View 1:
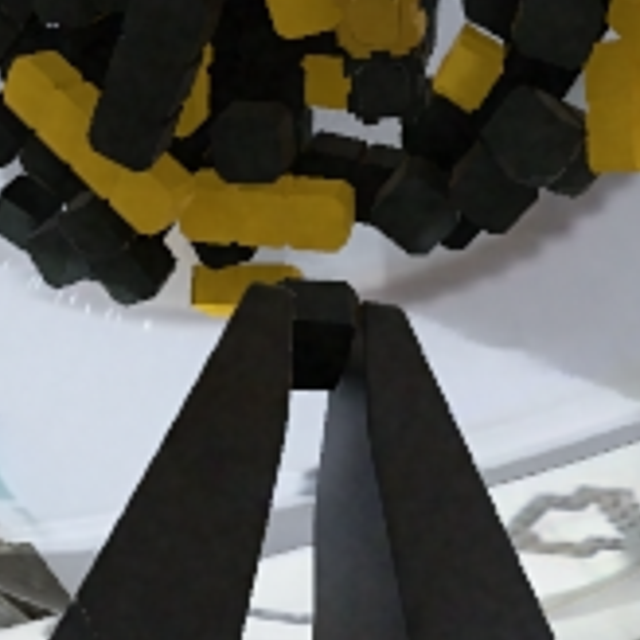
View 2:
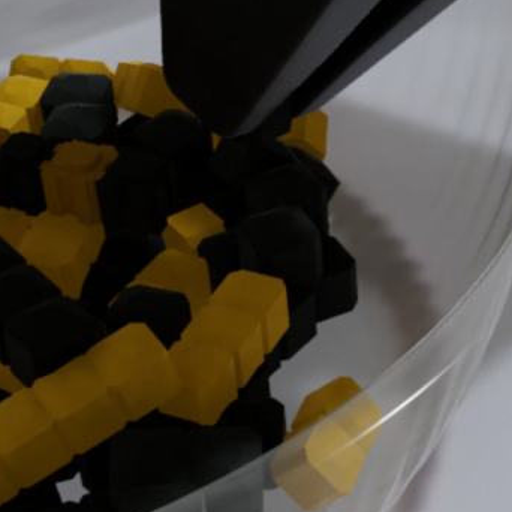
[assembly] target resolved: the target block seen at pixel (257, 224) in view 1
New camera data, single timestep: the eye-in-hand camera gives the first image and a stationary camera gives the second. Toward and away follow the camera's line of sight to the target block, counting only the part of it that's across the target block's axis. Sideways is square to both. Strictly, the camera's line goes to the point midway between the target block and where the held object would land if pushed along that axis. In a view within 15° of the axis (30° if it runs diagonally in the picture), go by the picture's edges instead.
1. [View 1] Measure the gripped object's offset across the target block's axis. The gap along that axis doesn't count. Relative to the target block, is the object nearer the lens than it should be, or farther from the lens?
Nearer
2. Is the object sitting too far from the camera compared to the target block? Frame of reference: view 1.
No
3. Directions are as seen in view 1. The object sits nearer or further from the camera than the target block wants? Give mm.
Nearer, 5.3 mm.
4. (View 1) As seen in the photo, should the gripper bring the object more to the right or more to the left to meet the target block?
It should bring it more to the left.
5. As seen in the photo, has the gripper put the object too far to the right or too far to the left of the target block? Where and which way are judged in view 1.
It has put it too far to the right.
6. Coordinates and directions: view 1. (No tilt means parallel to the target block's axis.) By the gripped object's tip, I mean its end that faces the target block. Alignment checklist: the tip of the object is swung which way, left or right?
left
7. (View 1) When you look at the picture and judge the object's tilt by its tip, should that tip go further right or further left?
The tip should go further right.
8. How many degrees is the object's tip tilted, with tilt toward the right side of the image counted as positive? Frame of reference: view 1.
-15°
